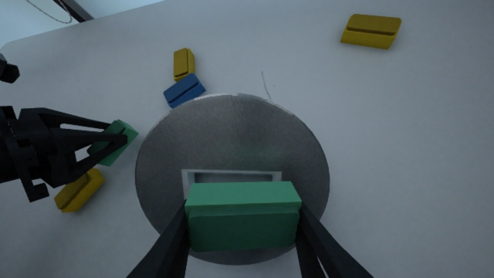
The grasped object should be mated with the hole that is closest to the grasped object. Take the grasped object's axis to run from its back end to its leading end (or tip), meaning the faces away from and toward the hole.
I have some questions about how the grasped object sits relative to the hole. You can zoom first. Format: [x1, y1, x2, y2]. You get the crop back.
[140, 70, 340, 270]
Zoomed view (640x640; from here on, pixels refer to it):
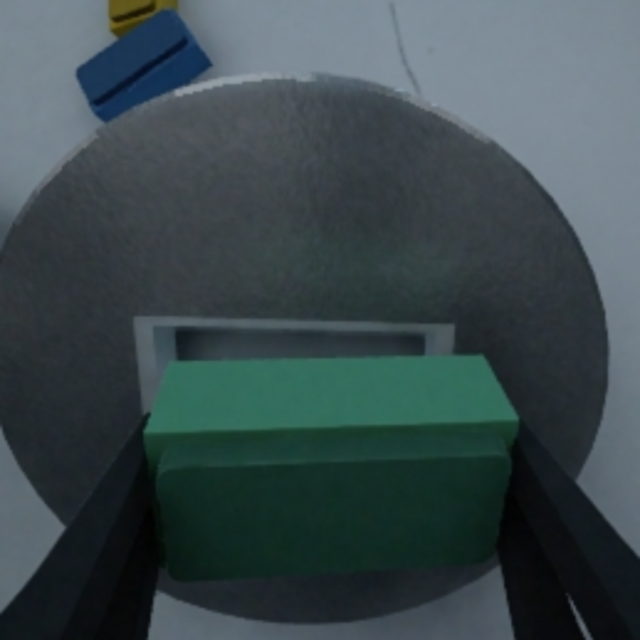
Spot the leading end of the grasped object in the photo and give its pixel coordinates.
(328, 420)
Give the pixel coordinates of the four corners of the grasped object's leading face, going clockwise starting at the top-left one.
(168, 361), (484, 354), (465, 471), (179, 483)
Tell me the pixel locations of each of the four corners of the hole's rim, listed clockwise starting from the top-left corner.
(152, 325), (435, 332), (426, 458), (163, 450)
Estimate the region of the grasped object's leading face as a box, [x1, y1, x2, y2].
[168, 354, 484, 483]
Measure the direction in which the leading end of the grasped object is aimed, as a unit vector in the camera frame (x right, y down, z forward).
[-0.09, -0.36, 0.93]
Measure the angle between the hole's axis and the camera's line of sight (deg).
34.7
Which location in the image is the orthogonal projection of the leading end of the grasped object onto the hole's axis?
(284, 443)
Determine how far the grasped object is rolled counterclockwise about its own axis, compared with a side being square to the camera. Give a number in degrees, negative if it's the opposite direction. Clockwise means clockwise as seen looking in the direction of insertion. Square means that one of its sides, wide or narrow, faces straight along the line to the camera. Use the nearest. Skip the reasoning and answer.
-5.8
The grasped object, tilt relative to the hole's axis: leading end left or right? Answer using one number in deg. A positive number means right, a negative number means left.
-7.0
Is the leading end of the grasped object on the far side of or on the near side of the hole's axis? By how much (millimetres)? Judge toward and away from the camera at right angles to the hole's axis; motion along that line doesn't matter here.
7 mm to the near side
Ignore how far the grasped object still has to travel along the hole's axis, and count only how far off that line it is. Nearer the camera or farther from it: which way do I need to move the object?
Farther from it.
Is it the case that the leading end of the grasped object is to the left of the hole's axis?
No
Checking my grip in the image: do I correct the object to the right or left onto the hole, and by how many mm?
Left, 9 mm
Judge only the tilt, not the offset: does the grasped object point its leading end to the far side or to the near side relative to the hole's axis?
Near side
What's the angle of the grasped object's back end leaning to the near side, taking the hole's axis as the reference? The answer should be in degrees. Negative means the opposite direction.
-4.3
